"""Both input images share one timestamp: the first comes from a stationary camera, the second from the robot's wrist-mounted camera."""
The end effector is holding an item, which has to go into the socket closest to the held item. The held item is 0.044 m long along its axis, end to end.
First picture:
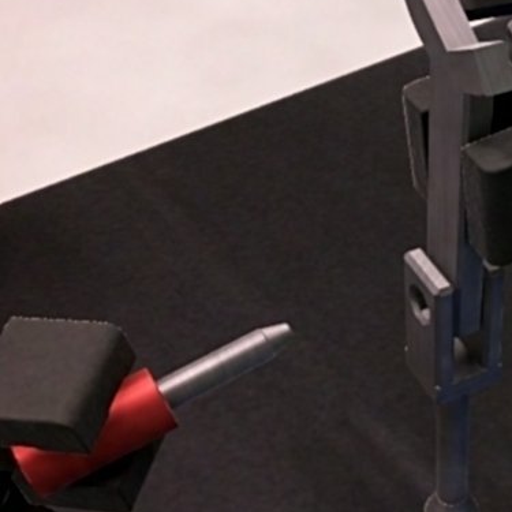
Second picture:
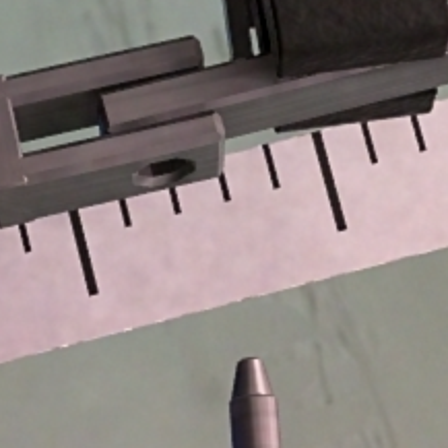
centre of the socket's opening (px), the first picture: (419, 304)
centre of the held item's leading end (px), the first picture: (290, 330)
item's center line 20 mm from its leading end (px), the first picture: (173, 391)
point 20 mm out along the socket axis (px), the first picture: (307, 344)
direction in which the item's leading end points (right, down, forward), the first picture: [0.84, -0.48, 0.26]
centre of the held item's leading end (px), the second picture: (249, 359)
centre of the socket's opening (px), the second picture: (164, 171)
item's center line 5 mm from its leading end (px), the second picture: (253, 408)
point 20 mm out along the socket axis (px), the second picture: (209, 347)
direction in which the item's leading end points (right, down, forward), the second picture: [-0.04, -0.89, 0.46]
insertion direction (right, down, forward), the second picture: [-0.22, -0.85, 0.48]
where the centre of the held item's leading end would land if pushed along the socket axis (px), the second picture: (197, 163)
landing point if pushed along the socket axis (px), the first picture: (418, 286)

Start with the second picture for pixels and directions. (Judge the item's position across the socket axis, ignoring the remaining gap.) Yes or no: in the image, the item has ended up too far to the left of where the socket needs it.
No

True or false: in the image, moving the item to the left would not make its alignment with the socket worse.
True

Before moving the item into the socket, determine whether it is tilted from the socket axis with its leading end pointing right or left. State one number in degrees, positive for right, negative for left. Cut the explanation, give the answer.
10

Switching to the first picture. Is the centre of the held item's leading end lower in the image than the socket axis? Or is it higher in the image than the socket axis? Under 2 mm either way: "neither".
higher

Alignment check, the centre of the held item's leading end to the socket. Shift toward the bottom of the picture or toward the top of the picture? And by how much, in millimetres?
down, 2.8 mm

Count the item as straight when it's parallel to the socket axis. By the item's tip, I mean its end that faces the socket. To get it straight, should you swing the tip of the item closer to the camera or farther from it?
farther

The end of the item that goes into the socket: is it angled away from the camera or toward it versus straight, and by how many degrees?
Toward the camera, 6°
